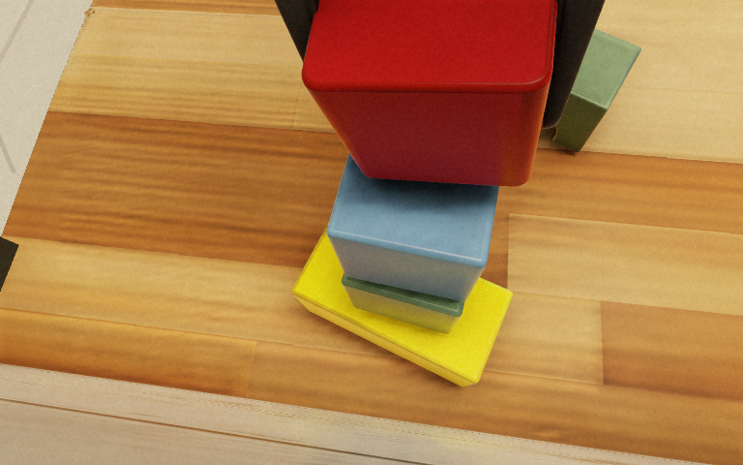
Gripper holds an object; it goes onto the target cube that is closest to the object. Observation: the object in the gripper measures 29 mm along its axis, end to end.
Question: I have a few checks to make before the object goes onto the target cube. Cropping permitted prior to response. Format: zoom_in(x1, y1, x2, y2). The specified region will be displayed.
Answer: zoom_in(200, 0, 650, 450)
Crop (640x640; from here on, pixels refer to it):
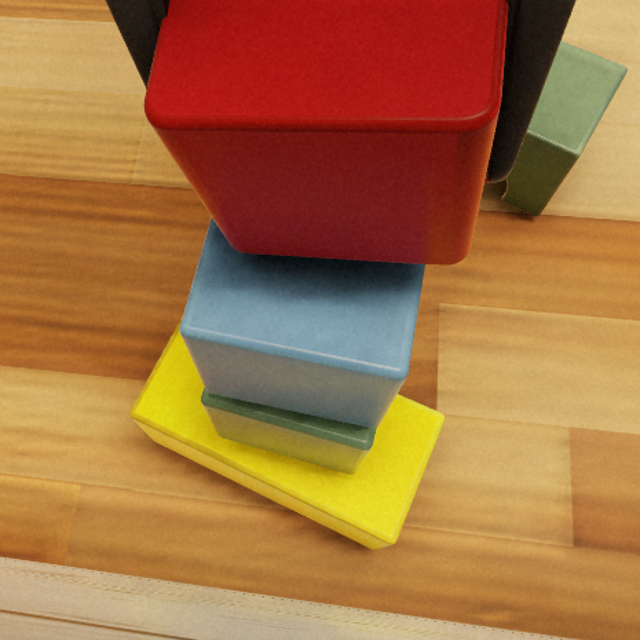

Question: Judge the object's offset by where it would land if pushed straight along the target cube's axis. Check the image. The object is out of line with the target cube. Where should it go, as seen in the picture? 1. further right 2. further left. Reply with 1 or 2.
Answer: 2

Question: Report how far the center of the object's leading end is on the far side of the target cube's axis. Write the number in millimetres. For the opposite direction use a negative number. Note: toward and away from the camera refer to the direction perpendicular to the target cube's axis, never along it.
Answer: 11

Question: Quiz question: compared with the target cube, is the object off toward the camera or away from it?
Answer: Away from it

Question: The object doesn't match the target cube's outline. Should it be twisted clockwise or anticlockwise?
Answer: clockwise

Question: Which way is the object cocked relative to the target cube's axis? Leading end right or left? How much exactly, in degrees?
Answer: Right, 9°

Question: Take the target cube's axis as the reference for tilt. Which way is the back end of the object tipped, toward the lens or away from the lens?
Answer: Toward the lens

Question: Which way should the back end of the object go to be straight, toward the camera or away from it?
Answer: Away from the camera, by 6°.

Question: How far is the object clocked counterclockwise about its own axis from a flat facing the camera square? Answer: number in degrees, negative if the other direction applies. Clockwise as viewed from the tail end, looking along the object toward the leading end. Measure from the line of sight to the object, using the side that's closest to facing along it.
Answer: -15

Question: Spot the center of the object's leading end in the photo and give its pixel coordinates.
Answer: x=355, y=152

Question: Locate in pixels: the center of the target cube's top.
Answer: x=312, y=251

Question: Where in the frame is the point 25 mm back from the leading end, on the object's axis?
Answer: x=333, y=10

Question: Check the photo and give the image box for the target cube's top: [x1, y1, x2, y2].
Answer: [176, 141, 441, 379]

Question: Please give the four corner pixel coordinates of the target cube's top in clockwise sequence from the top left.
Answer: x=229, y=141, x=441, y=173, x=410, y=379, x=176, y=333

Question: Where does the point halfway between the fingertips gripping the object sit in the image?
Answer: x=351, y=176

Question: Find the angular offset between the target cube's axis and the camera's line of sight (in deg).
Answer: 27°

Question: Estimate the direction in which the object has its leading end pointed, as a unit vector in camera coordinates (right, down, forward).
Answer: [0.24, 0.27, 0.93]

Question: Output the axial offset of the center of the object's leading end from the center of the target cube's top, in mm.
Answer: 6 mm

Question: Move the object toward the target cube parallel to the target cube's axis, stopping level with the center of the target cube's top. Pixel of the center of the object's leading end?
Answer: x=351, y=179
